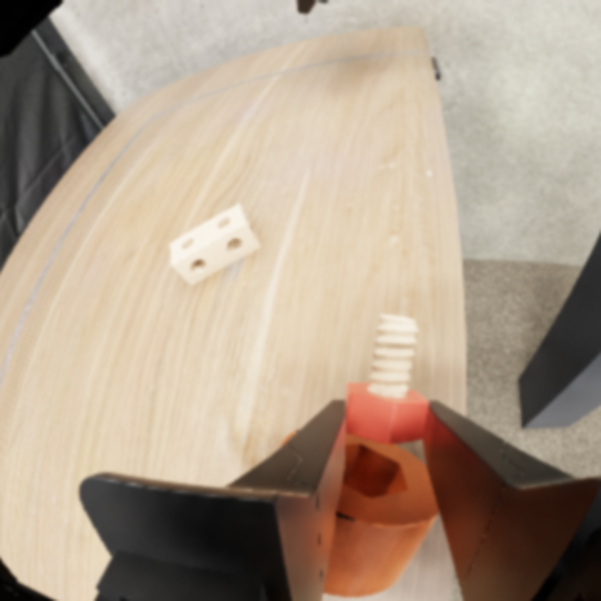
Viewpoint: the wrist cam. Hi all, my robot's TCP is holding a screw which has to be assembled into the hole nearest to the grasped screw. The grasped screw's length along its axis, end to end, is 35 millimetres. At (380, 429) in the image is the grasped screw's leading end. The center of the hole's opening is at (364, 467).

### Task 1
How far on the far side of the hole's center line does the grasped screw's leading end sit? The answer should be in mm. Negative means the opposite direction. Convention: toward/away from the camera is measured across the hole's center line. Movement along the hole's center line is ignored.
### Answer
0.3
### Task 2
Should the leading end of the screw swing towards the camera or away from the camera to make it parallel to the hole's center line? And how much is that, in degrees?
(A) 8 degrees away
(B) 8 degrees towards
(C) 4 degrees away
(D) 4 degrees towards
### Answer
C
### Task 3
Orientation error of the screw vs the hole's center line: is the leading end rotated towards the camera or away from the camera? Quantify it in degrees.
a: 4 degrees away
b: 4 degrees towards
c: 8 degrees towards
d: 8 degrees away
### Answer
b
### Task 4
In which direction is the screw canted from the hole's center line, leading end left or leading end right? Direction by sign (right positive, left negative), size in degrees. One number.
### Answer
10
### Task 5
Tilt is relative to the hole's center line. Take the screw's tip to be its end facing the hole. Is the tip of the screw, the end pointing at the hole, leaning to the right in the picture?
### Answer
Yes
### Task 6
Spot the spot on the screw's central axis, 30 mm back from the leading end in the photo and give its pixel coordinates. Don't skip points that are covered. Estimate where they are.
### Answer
(396, 333)
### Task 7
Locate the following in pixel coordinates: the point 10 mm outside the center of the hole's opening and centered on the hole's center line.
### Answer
(374, 442)
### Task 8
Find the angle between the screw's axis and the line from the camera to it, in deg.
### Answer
72 degrees
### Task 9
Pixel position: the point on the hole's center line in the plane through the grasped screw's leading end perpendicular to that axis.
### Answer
(379, 429)
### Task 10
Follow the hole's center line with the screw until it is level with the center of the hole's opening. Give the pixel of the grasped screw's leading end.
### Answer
(365, 467)
